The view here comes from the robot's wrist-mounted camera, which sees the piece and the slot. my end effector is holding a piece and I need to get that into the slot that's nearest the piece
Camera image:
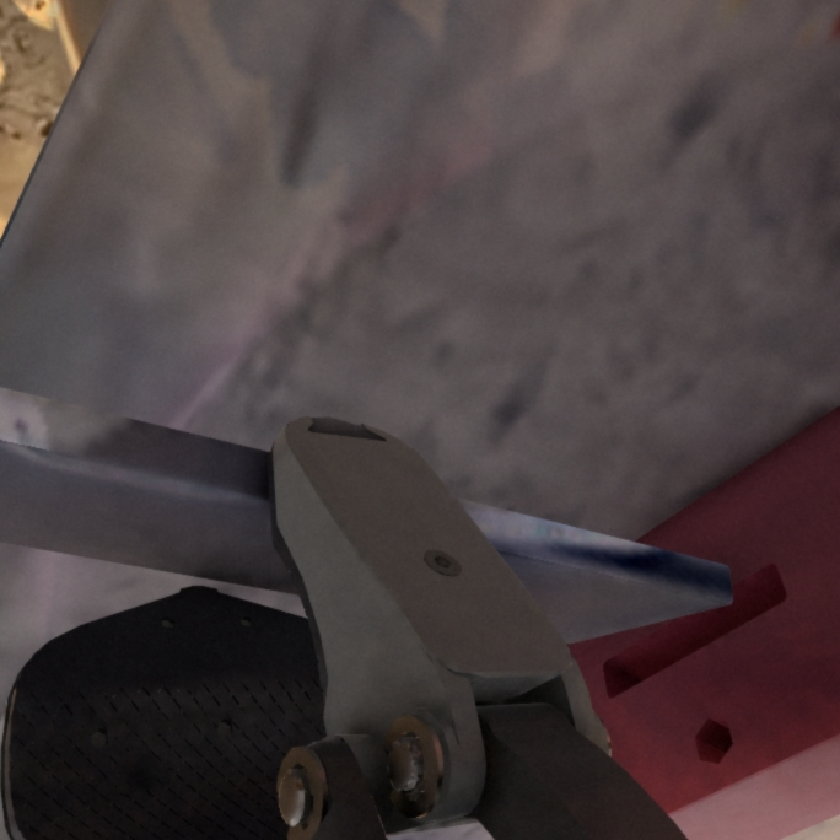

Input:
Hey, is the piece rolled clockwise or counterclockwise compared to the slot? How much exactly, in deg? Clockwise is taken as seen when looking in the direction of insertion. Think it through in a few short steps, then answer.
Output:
Across its leading end, its midline runs from (646, 589) to (648, 627)
Matched to the slot, that would run from (642, 591) to (653, 625)
So it's rolled about 19° clockwise
Final answer: Clockwise, 19°
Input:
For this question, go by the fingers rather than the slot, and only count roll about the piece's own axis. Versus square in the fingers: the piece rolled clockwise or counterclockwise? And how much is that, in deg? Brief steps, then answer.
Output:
Across its leading end, its midline runs from (646, 589) to (648, 627)
Square in the fingers, that would run from (642, 591) to (652, 625)
So it's rolled about 18° clockwise
Final answer: Clockwise, 18°
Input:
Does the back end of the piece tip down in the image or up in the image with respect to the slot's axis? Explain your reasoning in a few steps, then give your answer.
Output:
Leading end at (647, 608)
50 mm back along its center line: (411, 557)
If it were straight, that would be at (437, 490)
The difference has a component of 71.0 px down in the image
At about 6.37 px/mm, that's 71.0 / 6.37 = 11.1 mm
Its back end leans asin(11.1 / 50) = 13° that way, so its leading end points up in the image
Final answer: Down
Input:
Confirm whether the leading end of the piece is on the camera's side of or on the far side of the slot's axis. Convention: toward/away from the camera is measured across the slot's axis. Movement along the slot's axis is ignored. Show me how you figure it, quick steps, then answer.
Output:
Leading end at (647, 608), slot at (688, 633)
Gap along the axis ≈ 13.4 mm
Pushed straight in, it lands at (695, 634)
Its miss has a component of 6.9 px towards the camera
Scale that way ≈ 3.99 px/mm
Offset = 6.9 / 3.99 = 1.7 mm
Final answer: Camera's side
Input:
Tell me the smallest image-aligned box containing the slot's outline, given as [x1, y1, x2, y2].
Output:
[602, 560, 788, 700]
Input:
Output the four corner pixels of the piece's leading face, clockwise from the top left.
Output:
(574, 610), (732, 563), (736, 605), (575, 646)
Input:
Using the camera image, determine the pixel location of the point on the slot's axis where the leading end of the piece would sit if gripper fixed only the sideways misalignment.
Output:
(640, 606)
